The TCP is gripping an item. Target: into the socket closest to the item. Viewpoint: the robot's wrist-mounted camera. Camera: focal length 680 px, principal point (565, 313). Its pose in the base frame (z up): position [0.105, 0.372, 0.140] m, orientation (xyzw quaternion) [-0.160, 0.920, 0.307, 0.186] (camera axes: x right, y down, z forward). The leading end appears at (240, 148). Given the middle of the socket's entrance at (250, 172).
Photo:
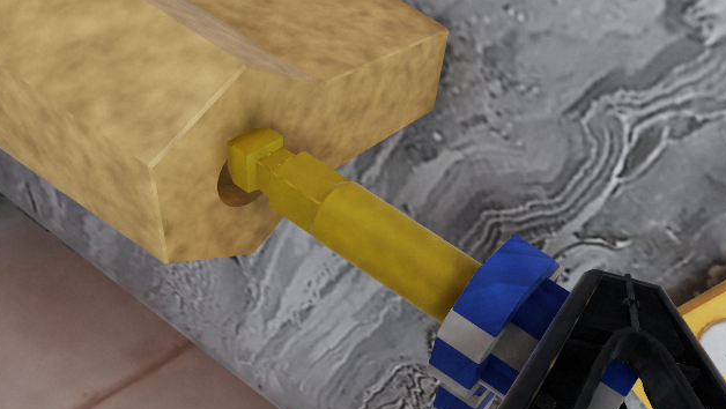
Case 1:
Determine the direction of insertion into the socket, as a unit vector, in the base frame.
[0.98, -0.18, 0.00]
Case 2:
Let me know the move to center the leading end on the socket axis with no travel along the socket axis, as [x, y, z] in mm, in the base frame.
[1.2, 6.2, -2.5]
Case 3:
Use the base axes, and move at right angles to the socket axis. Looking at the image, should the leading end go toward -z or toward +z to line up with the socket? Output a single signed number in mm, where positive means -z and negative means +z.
3
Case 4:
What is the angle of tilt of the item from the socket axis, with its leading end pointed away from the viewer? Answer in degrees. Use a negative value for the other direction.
-1
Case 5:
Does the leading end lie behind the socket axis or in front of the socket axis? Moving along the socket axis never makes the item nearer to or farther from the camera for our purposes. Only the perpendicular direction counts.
In front
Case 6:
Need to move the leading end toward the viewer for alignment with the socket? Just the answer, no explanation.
No
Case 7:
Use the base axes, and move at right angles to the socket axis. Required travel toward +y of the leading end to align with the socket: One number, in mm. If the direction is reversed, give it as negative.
6
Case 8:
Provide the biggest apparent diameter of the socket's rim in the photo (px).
81
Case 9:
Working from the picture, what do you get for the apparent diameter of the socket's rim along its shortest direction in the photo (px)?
50
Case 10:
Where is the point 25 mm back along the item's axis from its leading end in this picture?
(355, 223)
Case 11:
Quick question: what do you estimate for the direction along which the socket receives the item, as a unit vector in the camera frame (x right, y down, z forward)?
[-0.83, -0.54, 0.12]
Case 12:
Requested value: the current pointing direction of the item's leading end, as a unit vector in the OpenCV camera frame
[-0.83, -0.54, 0.11]
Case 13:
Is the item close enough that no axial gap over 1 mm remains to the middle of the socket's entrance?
Yes
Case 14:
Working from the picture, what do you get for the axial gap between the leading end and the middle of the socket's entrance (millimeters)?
0
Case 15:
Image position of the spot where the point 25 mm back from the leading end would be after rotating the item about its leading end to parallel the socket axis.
(354, 223)
